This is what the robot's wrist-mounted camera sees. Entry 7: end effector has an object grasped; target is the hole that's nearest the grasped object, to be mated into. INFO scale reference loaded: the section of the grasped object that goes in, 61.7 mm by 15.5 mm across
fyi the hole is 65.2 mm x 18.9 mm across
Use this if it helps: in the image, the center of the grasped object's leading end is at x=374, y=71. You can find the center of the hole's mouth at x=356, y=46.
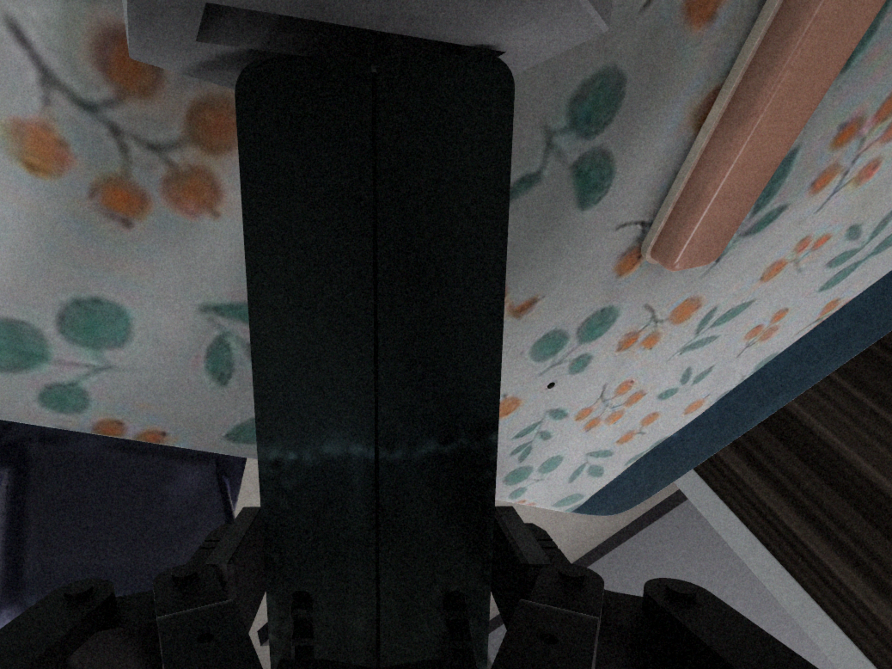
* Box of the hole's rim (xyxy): [195, 2, 506, 77]
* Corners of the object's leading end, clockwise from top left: x=245, y=59, x=503, y=53, x=489, y=82, x=261, y=86
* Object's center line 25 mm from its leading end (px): x=374, y=187
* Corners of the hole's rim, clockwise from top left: x=205, y=2, x=506, y=52, x=460, y=77, x=195, y=41
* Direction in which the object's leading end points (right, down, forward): [-0.01, -0.97, -0.23]
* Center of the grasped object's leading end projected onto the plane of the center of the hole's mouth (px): x=374, y=58
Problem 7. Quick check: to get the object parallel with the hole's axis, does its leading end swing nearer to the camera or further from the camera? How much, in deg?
Nearer, 4°
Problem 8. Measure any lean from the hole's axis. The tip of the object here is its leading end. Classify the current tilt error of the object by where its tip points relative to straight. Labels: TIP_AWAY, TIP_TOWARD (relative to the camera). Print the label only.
TIP_AWAY
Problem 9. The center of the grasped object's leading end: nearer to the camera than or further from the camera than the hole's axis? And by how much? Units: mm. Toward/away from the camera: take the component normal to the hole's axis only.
Further, 7.0 mm
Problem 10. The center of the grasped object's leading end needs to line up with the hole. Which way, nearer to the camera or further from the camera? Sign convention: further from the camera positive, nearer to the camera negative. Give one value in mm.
-7.0
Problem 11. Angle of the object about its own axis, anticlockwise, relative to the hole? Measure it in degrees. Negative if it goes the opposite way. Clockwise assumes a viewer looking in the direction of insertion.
25
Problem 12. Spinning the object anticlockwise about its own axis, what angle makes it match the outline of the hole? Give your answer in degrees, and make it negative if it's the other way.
-25
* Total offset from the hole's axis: 8.0 mm
